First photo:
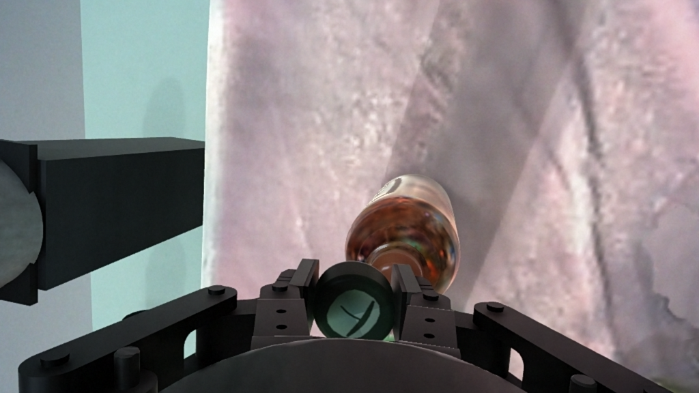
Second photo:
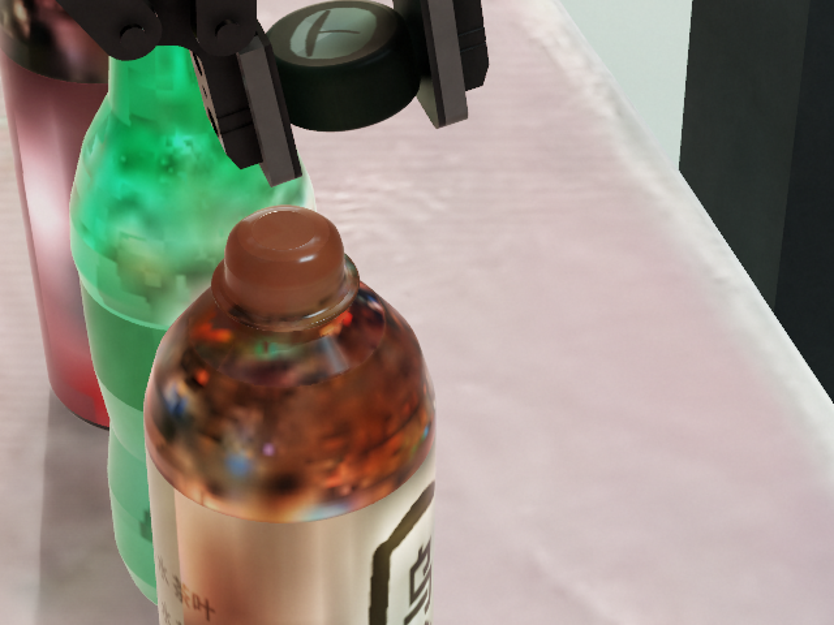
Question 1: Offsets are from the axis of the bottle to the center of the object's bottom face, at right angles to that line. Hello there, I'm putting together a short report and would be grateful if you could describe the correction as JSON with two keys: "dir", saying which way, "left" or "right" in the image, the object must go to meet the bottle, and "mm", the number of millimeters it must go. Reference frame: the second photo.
{"dir": "left", "mm": 14.6}
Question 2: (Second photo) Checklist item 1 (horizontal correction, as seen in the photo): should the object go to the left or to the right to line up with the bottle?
Left
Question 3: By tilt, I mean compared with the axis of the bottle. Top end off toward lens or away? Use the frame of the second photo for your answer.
away
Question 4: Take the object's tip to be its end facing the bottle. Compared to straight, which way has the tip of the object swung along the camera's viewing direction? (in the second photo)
Toward the camera
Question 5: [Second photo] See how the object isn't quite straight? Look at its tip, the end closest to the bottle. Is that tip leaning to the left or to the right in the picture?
Right
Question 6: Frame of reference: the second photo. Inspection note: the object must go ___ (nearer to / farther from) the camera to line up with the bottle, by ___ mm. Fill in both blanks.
Farther from, 2.5 mm
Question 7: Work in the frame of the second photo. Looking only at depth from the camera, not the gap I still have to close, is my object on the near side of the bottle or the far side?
It's on the near side.
